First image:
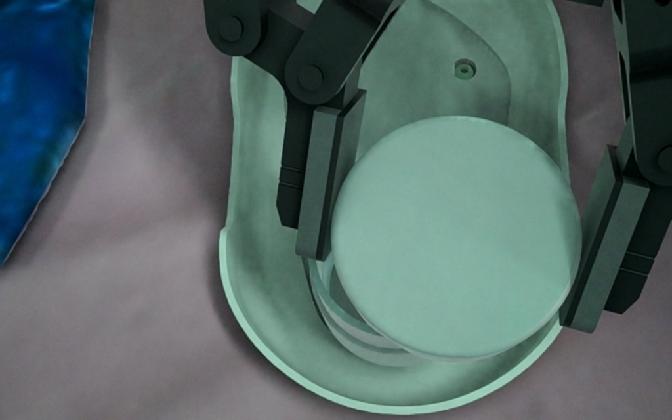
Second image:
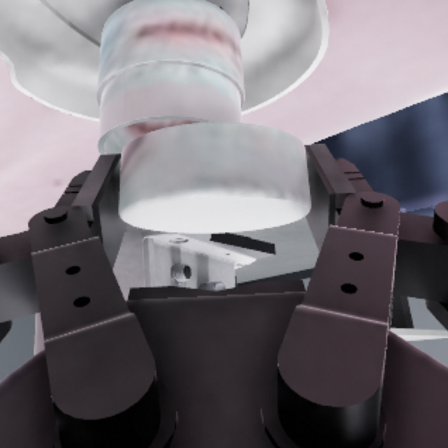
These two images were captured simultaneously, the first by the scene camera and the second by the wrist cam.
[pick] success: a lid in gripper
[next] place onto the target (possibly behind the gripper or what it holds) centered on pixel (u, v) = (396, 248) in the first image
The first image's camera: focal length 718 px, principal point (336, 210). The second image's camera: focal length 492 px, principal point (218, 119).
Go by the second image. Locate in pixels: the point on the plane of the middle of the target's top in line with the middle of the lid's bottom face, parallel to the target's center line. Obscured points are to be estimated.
(213, 145)
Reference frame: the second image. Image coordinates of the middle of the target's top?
(171, 150)
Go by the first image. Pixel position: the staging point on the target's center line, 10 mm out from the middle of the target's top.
(396, 236)
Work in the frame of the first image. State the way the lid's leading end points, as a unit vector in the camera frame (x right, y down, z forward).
[0.11, 0.26, 0.96]
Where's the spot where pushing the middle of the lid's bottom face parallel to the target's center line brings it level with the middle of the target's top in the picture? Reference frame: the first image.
(449, 251)
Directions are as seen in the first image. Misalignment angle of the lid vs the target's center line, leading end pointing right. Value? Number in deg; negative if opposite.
1
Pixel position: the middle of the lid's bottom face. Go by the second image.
(213, 155)
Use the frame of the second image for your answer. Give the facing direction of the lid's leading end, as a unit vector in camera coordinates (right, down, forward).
[-0.03, -0.92, 0.38]
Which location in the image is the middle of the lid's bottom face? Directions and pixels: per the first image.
(450, 247)
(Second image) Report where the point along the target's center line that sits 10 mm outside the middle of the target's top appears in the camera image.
(171, 180)
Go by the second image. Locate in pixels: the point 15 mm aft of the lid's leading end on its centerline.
(215, 204)
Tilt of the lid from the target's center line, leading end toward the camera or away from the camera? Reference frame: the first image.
Away
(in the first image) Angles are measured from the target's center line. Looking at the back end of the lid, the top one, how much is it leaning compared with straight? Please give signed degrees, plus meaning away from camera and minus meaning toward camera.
-5°
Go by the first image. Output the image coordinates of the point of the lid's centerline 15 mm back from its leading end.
(453, 234)
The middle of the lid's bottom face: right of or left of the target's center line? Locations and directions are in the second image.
Right
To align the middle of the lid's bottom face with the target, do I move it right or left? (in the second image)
Left
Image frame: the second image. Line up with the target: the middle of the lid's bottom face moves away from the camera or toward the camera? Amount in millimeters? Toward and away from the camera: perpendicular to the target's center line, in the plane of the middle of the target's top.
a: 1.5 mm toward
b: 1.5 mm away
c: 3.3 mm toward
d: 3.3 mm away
d
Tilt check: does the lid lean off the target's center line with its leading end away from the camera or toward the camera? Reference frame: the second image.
Toward
